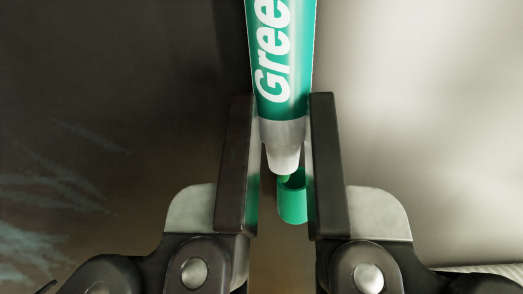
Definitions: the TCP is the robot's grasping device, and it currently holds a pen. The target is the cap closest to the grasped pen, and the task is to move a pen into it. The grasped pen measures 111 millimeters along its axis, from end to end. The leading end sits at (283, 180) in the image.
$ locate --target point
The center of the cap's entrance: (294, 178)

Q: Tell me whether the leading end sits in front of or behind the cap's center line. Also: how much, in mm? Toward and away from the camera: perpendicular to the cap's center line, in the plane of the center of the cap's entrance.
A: in front, 8.4 mm
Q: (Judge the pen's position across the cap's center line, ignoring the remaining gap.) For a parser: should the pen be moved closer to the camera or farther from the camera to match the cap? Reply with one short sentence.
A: It should be moved farther from the camera.
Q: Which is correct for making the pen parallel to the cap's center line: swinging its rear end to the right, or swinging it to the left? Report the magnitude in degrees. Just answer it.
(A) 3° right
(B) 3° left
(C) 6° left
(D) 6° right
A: C
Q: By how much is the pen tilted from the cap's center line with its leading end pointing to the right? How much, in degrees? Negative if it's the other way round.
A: -6
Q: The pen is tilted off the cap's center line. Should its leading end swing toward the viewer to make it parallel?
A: no
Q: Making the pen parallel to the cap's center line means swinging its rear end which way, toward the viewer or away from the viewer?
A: toward
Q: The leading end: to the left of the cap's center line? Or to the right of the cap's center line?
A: left
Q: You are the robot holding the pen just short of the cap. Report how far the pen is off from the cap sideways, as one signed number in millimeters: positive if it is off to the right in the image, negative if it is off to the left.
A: -4.6 mm
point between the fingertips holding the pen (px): (281, 111)
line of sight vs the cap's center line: 44°
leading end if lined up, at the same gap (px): (292, 164)
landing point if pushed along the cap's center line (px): (286, 194)
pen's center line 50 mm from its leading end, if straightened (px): (261, 47)
